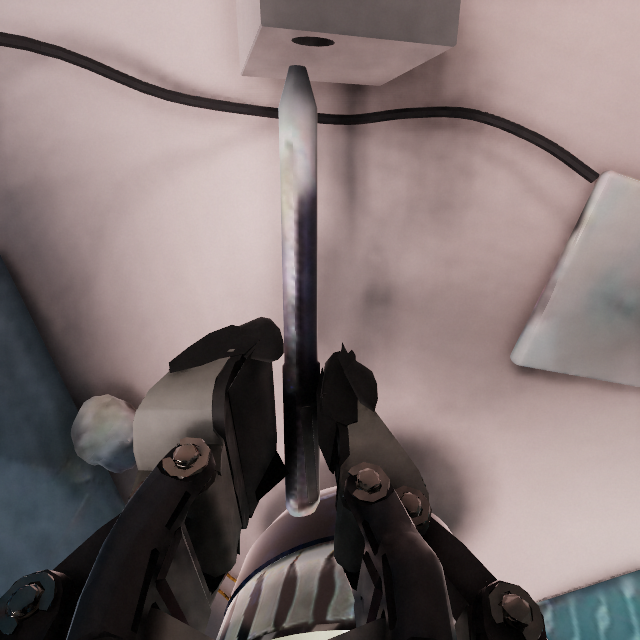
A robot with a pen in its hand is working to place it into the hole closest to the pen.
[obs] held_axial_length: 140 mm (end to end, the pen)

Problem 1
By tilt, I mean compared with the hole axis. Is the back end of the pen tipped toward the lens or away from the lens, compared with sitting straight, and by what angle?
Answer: Toward the lens, 6°

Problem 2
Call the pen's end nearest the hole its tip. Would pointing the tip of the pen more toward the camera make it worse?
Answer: No

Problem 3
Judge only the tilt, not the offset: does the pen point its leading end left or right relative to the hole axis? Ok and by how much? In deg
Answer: 0 degrees

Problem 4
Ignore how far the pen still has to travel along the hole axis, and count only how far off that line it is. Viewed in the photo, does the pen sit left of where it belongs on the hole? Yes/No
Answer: Yes

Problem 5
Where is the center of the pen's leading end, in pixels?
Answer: (297, 67)

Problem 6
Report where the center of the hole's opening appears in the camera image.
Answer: (313, 41)

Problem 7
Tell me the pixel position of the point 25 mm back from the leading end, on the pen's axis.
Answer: (299, 165)

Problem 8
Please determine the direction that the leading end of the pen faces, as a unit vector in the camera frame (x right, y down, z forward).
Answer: [0.00, -0.97, -0.23]

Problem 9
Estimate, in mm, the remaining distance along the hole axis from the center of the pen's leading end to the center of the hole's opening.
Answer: 5.8 mm

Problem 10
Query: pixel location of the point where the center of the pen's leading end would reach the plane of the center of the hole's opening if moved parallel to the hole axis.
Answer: (297, 41)

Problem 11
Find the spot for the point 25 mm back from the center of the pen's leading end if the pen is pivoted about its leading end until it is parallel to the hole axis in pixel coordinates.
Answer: (299, 166)
